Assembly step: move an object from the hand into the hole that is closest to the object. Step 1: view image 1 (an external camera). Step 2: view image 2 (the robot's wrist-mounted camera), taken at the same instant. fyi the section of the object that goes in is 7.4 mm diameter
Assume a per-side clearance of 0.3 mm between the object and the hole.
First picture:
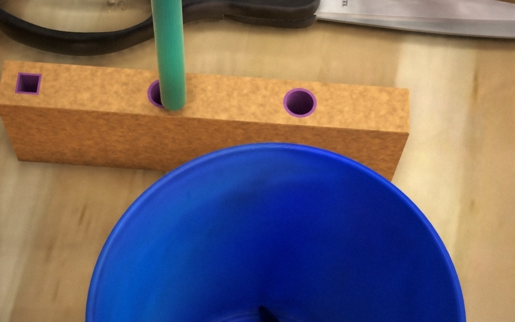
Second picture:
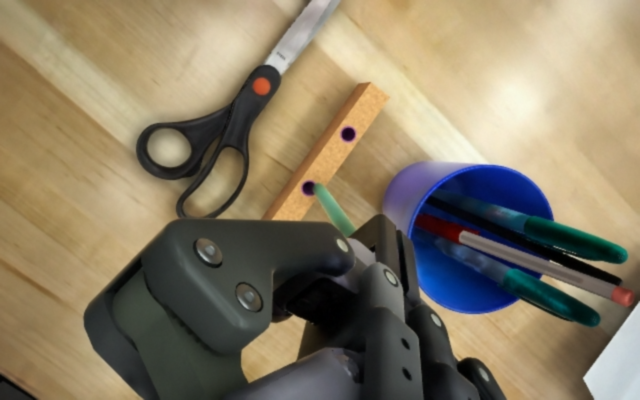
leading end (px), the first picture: (173, 101)
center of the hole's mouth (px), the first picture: (164, 93)
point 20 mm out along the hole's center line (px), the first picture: (161, 58)
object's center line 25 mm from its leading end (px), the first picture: (170, 58)
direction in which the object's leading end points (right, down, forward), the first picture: [-0.04, 0.41, 0.91]
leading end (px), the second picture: (318, 188)
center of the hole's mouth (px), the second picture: (309, 188)
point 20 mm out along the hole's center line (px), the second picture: (312, 194)
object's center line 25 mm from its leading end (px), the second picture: (323, 196)
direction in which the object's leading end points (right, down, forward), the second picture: [-0.13, -0.20, 0.97]
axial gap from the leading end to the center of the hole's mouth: 2.7 mm
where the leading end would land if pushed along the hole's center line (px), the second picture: (317, 187)
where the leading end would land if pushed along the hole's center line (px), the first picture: (174, 106)
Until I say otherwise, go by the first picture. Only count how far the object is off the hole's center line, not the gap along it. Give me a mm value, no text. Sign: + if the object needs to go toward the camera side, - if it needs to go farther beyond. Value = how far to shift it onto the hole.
-4.6
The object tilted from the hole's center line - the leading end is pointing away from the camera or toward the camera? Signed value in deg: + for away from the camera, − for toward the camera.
0
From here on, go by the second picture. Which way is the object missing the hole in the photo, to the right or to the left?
It's missing it to the right.
